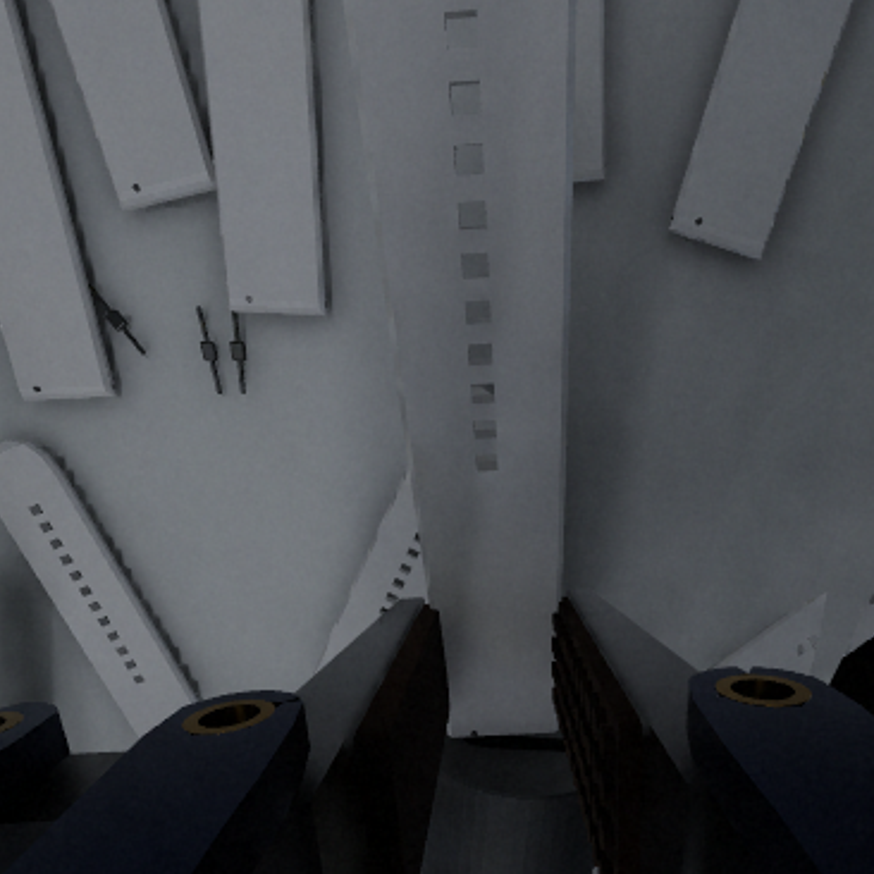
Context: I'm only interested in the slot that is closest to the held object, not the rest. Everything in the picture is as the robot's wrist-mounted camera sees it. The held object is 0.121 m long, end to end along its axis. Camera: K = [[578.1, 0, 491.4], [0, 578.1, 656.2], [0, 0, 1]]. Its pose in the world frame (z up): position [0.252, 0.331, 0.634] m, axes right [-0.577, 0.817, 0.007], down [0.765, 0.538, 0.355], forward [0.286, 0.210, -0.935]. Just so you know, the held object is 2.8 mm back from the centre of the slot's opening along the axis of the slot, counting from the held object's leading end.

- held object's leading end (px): [502, 731]
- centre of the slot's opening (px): [519, 742]
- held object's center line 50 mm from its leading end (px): [488, 493]
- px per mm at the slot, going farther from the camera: 2.4
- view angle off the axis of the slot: 61.2°
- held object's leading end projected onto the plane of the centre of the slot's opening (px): [501, 743]
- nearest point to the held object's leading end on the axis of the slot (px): [521, 730]
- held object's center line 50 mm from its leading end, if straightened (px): [529, 467]
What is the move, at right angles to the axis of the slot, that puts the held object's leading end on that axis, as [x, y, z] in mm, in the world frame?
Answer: [-1.9, 3.2, -0.9]
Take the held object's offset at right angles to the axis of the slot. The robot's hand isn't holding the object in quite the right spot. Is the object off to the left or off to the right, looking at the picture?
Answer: It's off to the left.
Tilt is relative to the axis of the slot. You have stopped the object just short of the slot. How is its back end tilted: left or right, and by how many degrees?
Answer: Left, 5.9°
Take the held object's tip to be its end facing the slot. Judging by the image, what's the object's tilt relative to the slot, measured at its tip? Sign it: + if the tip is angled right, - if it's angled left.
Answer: 5.9°
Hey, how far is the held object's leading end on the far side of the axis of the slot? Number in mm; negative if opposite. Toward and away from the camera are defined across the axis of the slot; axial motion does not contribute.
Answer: -1
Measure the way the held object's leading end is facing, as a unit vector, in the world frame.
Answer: [0.74, 0.59, -0.33]
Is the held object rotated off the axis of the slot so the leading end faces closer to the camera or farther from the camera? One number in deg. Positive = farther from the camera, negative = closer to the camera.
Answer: 20.2
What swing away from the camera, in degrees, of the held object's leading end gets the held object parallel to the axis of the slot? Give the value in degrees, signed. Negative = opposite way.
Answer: -20.2
